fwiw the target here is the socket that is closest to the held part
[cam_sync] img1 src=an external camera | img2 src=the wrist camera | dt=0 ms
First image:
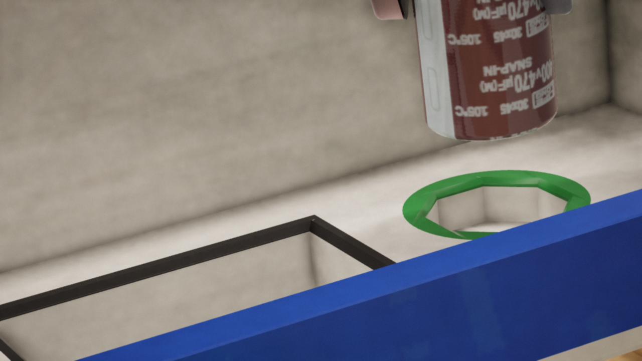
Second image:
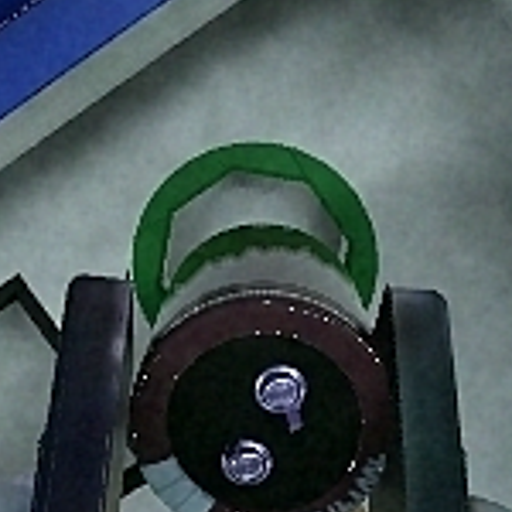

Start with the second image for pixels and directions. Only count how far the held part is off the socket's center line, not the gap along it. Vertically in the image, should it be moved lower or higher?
Higher
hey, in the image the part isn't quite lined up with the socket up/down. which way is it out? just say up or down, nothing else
down
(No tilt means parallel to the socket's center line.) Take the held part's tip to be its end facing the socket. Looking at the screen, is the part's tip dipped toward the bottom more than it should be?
No
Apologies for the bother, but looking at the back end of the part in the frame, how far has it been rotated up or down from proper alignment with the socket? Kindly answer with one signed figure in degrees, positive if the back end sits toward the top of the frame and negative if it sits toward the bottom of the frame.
-2.2°
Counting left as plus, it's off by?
-1 mm
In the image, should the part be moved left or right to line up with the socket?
Left
